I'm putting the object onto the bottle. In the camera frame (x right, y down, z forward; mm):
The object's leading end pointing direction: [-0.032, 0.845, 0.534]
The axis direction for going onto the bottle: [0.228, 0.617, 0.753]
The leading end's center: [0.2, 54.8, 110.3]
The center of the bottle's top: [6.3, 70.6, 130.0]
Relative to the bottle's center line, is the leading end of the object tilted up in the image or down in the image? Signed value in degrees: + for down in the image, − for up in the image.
+18
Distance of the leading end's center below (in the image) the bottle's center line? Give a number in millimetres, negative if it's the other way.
+0.4
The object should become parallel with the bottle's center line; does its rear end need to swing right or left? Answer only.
left
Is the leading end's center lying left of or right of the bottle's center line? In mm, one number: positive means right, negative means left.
-0.2
